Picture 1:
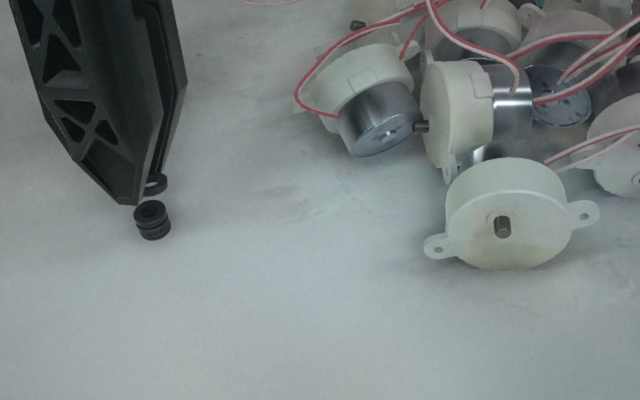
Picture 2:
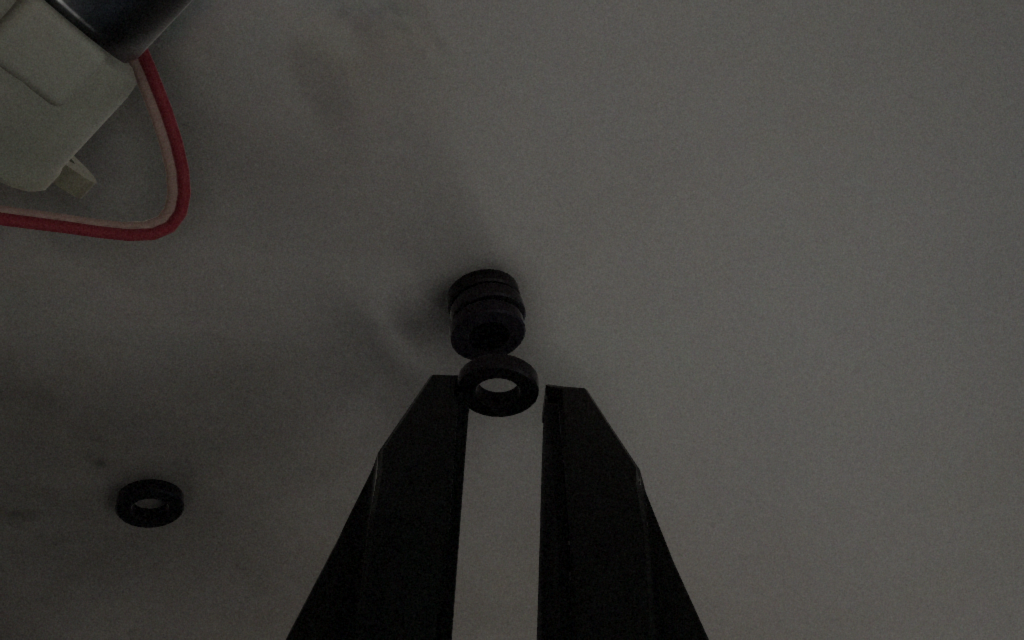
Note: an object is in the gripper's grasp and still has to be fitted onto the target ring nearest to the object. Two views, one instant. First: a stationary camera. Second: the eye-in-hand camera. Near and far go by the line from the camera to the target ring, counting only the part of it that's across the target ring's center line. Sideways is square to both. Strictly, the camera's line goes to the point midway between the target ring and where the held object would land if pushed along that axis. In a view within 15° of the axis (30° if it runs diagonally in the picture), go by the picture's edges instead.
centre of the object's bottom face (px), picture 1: [151, 187]
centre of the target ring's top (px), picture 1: [149, 211]
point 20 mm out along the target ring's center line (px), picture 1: [129, 161]
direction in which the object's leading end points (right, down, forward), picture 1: [0.08, 0.81, 0.58]
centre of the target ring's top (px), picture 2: [488, 337]
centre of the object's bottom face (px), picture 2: [498, 378]
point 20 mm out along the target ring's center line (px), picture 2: [518, 466]
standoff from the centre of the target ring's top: 10 mm
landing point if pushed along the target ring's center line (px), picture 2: [484, 319]
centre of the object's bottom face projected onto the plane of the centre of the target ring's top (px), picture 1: [160, 210]
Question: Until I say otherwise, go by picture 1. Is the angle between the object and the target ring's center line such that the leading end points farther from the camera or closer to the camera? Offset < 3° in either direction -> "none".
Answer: closer
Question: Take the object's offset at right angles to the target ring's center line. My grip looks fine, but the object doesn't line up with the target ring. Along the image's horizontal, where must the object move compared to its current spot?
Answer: To the left of it.
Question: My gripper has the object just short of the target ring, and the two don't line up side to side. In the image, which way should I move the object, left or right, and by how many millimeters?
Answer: Left, 3 mm
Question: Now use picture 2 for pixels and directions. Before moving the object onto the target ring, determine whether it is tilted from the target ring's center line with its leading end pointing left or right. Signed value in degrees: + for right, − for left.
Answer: 11
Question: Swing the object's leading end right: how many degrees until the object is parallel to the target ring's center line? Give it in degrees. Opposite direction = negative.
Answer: -11
